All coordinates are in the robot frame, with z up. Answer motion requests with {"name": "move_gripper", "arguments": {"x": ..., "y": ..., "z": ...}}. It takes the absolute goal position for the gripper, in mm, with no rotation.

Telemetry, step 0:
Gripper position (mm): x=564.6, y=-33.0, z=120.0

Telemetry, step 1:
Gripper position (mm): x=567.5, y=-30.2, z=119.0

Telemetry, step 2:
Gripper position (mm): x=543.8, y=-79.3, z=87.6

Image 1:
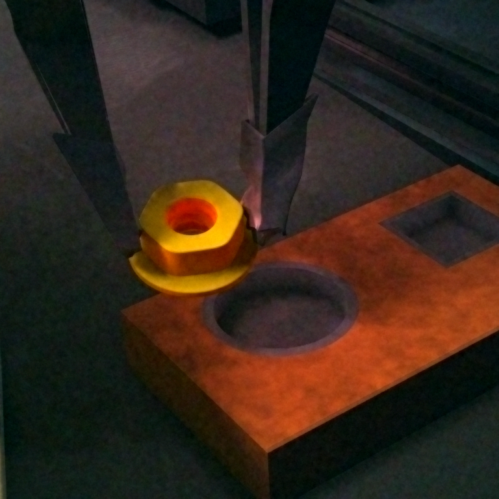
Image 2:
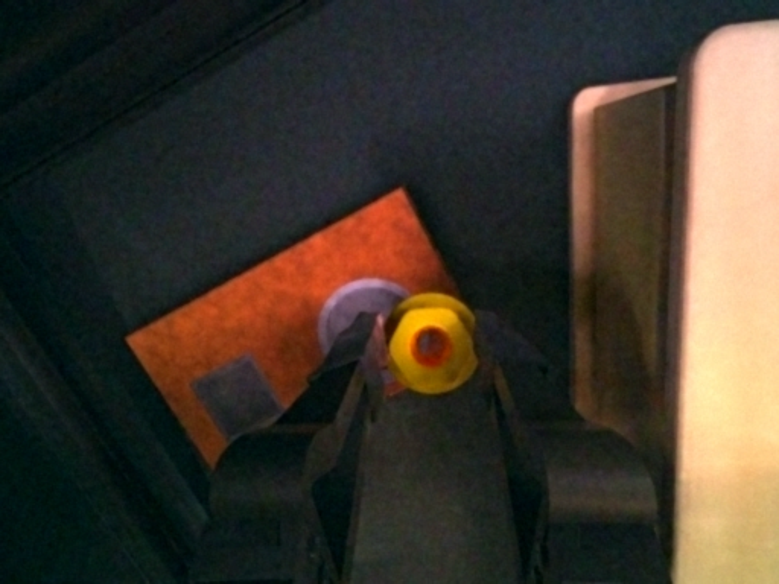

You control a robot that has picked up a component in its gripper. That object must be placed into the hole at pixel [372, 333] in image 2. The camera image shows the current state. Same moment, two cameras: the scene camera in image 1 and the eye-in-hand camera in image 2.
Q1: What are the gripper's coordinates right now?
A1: x=543.8, y=-79.3, z=87.6

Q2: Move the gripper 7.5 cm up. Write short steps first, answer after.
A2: Now at x=543.8, y=-79.3, z=87.6
Move by x=0.0, y=0.0, z=75.0
x: 543.8 + 0.0 = 543.8
y: -79.3 + 0.0 = -79.3
z: 87.6 + 75.0 = 162.6
=> {"name": "move_gripper", "arguments": {"x": 543.8, "y": -79.3, "z": 162.6}}
